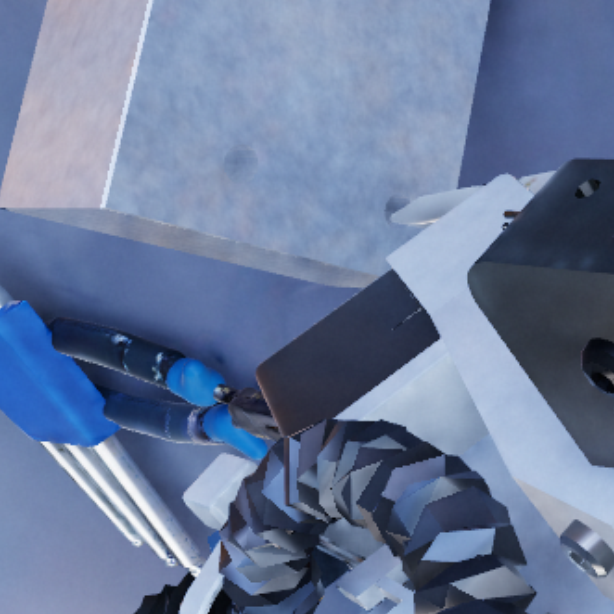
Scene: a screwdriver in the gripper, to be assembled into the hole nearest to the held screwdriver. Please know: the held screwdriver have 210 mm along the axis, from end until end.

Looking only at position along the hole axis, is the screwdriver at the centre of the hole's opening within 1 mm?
no
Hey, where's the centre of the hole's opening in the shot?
(398, 211)
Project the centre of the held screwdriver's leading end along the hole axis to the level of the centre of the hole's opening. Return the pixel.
(365, 218)
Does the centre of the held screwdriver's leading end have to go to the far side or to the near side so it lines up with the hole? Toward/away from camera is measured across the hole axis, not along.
far side
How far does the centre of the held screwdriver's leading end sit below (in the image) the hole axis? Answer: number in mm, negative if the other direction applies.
1
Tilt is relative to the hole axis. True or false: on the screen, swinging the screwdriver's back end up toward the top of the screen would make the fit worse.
True
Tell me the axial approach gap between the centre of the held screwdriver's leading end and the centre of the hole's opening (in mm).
8 mm
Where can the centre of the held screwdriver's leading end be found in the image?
(393, 218)
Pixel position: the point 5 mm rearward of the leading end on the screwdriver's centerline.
(413, 215)
